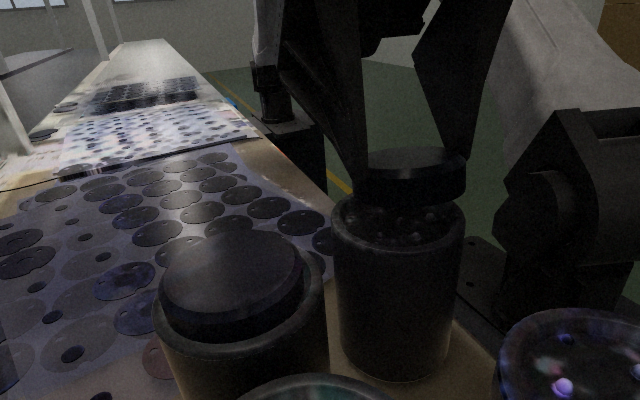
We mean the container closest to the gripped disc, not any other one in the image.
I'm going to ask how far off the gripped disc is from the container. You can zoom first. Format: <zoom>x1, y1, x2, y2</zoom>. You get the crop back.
<zoom>290, 60, 560, 330</zoom>
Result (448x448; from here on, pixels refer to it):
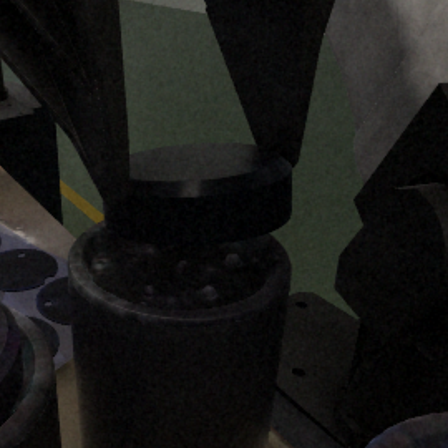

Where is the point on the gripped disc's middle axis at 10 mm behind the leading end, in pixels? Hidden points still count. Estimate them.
(193, 183)

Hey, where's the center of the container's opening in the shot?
(175, 253)

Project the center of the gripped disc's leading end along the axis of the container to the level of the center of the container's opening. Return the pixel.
(192, 248)

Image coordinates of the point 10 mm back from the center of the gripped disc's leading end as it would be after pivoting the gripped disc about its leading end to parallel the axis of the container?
(195, 185)

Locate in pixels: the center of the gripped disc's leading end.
(194, 213)

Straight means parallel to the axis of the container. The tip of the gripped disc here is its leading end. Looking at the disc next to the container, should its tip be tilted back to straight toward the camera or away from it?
Its tip should be tilted back away from the camera.

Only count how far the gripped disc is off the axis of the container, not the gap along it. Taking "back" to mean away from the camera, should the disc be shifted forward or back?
forward

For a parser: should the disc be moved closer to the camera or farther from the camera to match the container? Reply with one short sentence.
It should be moved closer to the camera.

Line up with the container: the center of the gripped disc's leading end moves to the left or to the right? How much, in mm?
6 mm left

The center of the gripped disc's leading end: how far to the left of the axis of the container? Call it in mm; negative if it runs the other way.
-6
